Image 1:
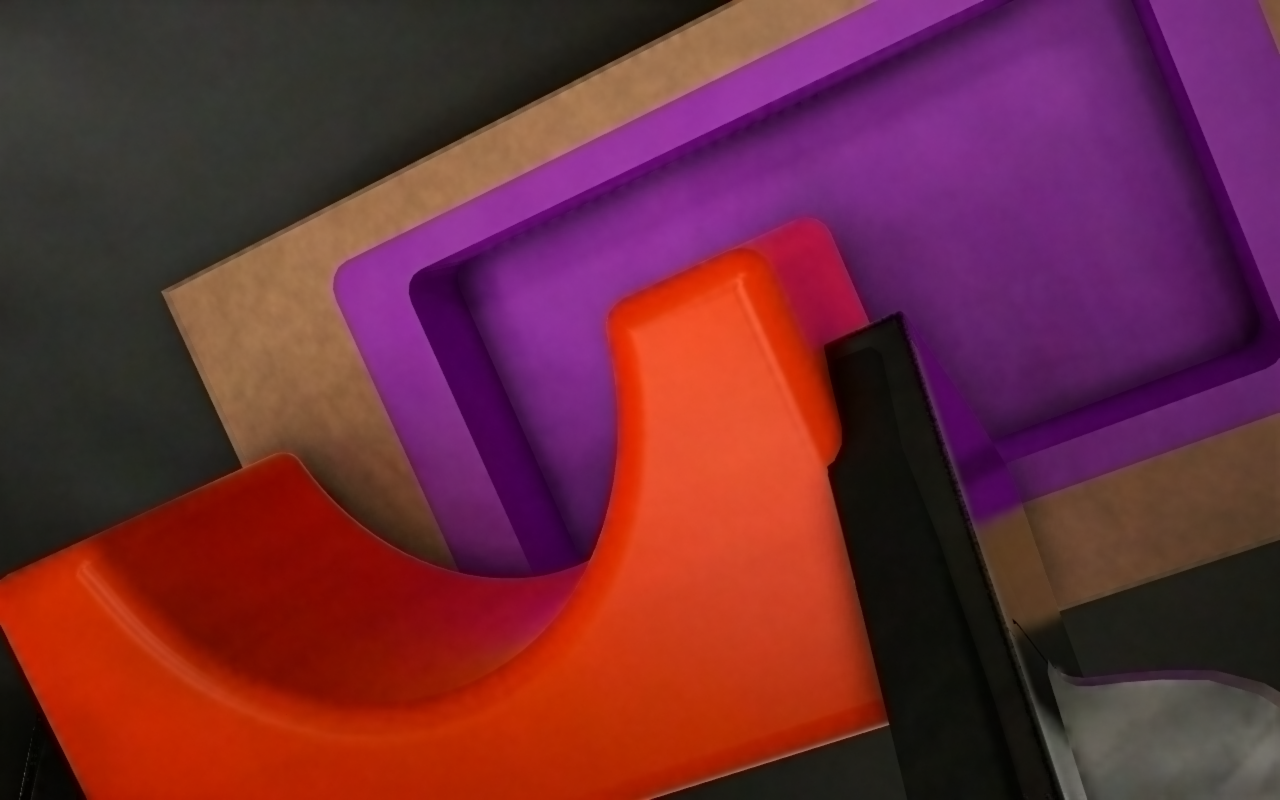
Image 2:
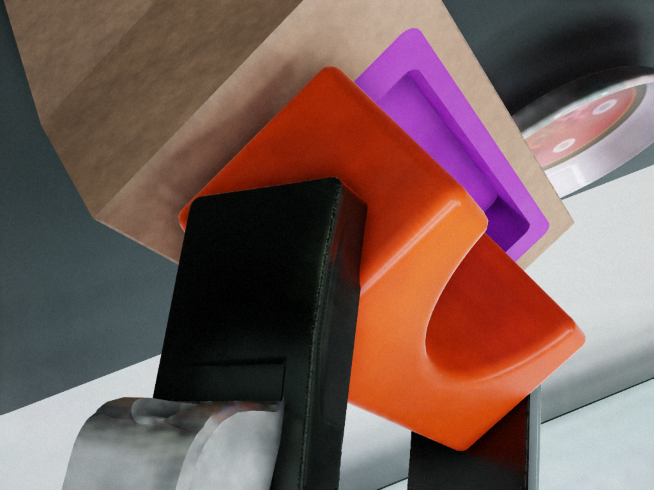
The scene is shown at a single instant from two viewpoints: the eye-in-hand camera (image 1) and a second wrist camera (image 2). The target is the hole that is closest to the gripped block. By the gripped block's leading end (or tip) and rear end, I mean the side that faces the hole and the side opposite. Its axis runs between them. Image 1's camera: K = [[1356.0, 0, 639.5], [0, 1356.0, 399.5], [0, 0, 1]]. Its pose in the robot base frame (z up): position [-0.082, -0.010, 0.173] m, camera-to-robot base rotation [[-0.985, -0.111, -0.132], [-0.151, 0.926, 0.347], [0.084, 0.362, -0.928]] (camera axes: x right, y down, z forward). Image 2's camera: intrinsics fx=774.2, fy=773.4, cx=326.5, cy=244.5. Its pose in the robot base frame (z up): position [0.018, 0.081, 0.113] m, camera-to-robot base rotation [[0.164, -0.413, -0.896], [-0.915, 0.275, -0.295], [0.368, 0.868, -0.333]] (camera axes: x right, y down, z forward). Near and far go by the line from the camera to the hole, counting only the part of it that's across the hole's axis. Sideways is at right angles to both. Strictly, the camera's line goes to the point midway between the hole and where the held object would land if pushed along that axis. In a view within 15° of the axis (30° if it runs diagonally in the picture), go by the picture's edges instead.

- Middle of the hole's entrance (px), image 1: [811, 315]
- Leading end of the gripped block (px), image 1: [562, 517]
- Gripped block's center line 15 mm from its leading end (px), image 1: [497, 574]
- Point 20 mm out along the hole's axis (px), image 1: [769, 350]
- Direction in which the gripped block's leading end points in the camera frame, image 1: [0.26, -0.20, 0.95]
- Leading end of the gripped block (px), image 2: [354, 225]
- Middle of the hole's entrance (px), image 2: [417, 224]
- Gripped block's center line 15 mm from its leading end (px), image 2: [406, 286]
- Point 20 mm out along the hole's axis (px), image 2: [483, 292]
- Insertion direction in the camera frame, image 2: [-0.51, -0.62, 0.60]
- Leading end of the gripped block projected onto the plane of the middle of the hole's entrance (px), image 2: [328, 197]
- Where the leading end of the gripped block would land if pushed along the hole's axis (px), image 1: [590, 494]

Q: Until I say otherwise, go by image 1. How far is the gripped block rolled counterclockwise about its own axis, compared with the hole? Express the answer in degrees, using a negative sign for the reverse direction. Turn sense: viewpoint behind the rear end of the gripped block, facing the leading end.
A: 0

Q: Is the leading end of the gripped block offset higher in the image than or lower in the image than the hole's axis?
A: Lower

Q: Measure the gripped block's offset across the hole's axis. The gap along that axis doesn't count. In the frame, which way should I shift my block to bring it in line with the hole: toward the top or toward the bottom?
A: top

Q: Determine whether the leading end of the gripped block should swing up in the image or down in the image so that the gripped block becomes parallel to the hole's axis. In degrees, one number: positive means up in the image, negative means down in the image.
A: -1

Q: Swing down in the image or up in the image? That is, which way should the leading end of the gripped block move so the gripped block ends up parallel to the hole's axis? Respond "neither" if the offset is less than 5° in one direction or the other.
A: neither

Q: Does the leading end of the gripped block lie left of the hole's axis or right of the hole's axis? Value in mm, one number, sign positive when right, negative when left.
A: -19
